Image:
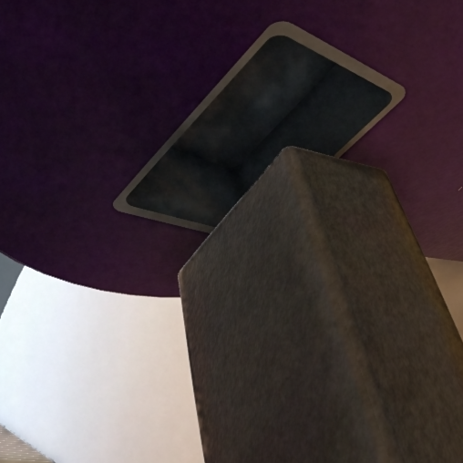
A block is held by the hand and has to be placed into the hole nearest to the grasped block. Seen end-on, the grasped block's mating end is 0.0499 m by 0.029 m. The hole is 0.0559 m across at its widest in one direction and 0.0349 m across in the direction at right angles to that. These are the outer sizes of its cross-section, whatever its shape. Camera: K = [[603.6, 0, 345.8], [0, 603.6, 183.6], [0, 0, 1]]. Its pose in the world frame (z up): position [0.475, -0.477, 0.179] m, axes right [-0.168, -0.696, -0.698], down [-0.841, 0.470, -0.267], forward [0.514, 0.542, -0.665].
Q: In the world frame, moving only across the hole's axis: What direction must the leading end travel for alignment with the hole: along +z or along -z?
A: +z

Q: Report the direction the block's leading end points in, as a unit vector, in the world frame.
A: [0.99, 0.16, 0.02]
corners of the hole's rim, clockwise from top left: (273, 26), (397, 96), (247, 236), (121, 203)

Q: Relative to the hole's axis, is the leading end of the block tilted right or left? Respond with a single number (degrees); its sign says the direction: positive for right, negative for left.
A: -1

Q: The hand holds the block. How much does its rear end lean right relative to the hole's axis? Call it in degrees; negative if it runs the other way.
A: 1
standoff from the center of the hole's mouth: 9 mm

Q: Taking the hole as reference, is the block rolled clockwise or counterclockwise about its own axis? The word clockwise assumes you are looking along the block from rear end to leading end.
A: counterclockwise
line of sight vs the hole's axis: 49°

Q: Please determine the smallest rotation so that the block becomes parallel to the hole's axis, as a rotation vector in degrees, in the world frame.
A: [0, 1, -1]
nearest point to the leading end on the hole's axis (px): (265, 182)
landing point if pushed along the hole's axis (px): (268, 189)
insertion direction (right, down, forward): [-0.27, -0.76, 0.59]
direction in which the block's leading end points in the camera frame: [-0.29, -0.76, 0.58]
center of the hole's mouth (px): (257, 150)

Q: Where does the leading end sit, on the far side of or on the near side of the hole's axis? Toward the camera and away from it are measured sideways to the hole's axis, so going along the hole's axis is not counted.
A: far side

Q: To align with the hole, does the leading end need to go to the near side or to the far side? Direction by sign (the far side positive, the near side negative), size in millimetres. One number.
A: -15
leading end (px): (276, 219)
